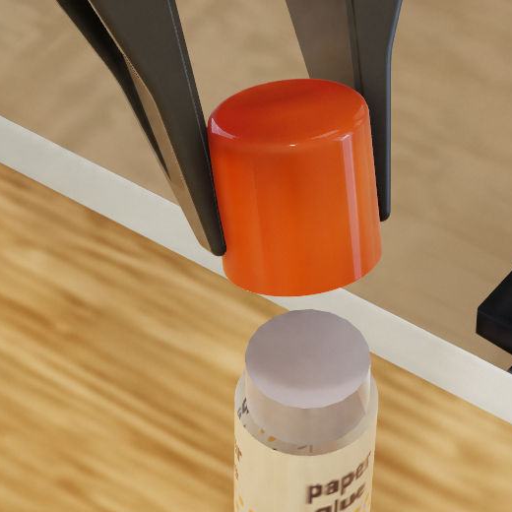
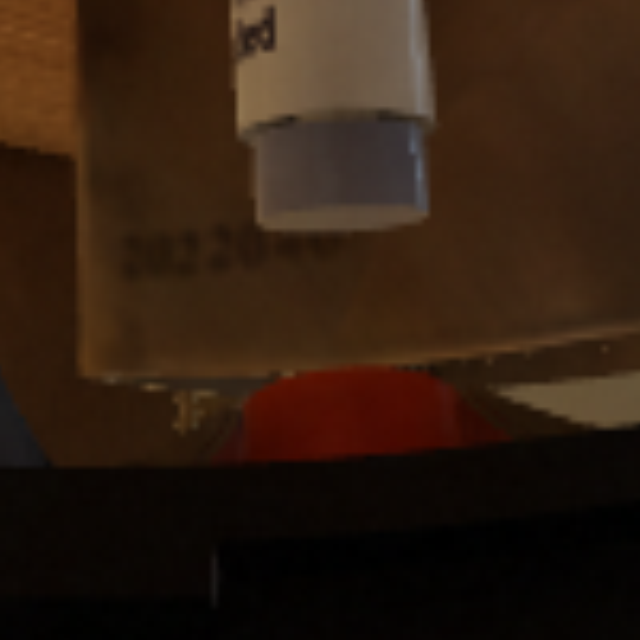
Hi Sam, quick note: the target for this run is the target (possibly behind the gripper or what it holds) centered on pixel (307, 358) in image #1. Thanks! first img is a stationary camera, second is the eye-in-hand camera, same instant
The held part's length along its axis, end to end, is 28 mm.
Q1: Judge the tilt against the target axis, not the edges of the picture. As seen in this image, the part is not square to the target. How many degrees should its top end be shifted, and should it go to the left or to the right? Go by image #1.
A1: 7 degrees, to the right
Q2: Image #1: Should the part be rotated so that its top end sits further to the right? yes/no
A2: yes
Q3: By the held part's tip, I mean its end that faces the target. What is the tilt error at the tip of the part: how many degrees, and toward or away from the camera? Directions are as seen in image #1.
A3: 22° toward the camera
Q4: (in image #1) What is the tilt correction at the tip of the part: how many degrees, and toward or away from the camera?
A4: 22° away from the camera
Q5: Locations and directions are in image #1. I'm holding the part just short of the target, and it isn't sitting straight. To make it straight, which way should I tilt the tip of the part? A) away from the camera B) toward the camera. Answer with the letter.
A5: A
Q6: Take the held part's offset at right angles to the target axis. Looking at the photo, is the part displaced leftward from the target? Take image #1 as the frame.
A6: Yes
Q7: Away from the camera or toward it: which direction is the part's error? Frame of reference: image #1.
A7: Away from the camera.
